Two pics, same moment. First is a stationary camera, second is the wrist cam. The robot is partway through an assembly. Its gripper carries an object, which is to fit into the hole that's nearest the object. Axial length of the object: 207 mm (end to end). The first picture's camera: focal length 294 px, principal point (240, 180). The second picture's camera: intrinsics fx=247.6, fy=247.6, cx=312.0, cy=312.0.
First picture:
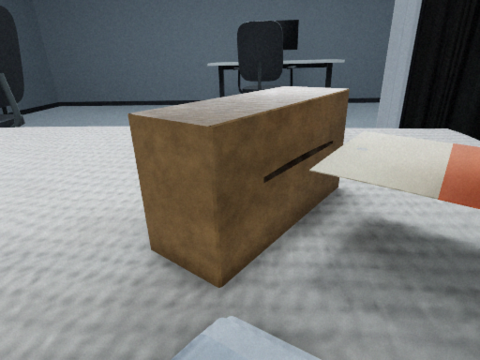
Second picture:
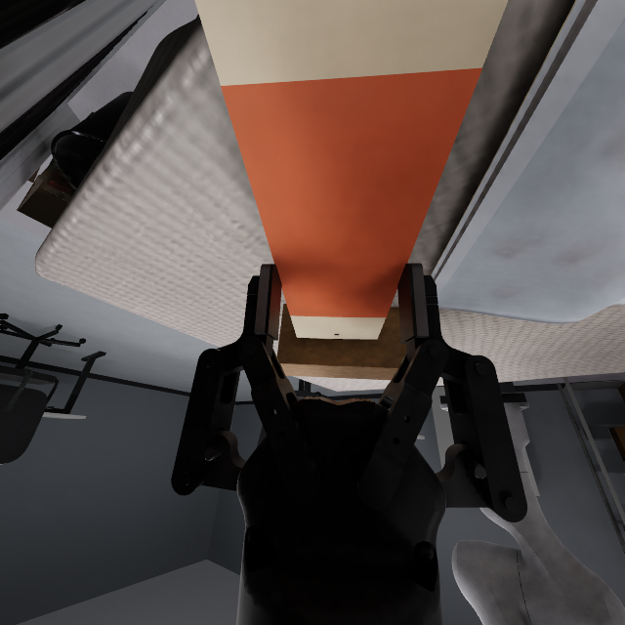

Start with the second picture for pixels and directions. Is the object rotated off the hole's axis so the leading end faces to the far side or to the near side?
Near side
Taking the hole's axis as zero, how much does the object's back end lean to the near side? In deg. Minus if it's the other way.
-2
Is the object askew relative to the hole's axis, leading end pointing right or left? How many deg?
2 deg right
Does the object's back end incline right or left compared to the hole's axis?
Left
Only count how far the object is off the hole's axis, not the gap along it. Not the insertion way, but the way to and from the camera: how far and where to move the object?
7.6 mm farther from the camera
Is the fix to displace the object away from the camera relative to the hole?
Yes
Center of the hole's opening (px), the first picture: (304, 156)
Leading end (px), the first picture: (342, 146)
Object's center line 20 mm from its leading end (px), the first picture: (391, 155)
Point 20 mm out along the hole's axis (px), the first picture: (345, 164)
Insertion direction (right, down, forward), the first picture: [-0.78, -0.22, 0.58]
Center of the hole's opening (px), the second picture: (336, 337)
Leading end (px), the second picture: (336, 338)
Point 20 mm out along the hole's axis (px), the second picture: (337, 328)
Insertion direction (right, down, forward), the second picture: [0.04, 0.47, 0.88]
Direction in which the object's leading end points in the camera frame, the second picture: [0.07, 0.50, 0.86]
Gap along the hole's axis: 17.3 mm
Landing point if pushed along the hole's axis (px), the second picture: (335, 345)
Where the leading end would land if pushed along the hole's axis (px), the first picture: (306, 141)
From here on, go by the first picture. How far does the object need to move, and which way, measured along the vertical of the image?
7.4 mm toward the bottom
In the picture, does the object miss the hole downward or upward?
It misses upward in the picture.
